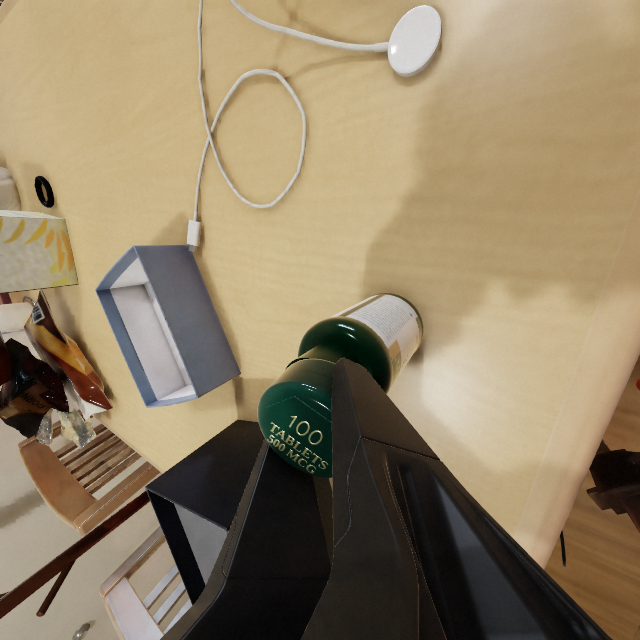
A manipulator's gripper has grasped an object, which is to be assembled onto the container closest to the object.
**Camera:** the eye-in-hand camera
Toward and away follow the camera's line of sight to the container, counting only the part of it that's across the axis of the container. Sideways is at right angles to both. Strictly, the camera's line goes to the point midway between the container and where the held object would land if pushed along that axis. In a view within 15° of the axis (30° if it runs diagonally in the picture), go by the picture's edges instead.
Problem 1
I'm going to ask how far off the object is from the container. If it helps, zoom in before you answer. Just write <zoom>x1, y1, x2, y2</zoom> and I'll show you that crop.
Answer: <zoom>220, 310, 410, 500</zoom>
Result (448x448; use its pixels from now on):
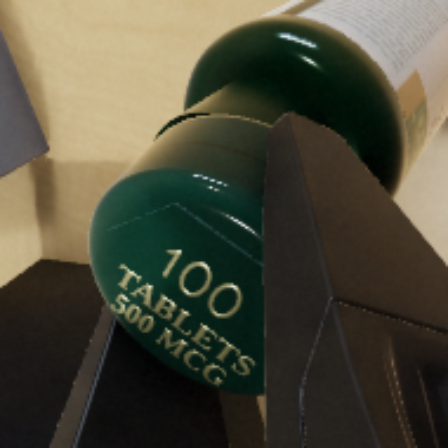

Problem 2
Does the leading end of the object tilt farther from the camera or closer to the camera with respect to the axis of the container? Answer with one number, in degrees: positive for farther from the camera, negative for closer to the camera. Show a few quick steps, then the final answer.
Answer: Leading end at (246, 217)
10 mm back along its center line: (222, 258)
If it were straight, that would be at (213, 250)
The difference has a component of 0.6 px closer to the camera
At about 4.5 px/mm, that's 0.6 / 4.5 = 0.1 mm
Its rear end leans asin(0.1 / 10) = 1° that way, so its leading end points farther from the camera
Answer: 1

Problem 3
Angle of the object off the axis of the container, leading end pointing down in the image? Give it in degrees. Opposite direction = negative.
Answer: -11

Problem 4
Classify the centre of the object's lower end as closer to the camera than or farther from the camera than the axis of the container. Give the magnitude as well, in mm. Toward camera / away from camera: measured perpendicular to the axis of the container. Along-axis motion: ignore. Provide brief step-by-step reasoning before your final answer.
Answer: Leading end at (246, 217), container at (216, 194)
Gap along the axis ≈ 4.2 mm
Pushed straight on, it lands at (258, 204)
Its miss has a component of 24.9 px closer to the camera
Scale that way ≈ 4.18 px/mm
Offset = 24.9 / 4.18 = 6.0 mm
Answer: closer, 6.0 mm
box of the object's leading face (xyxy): [141, 112, 364, 311]
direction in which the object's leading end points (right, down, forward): [0.38, -0.37, 0.85]
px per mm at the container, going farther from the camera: 4.0
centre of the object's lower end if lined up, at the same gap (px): (203, 205)
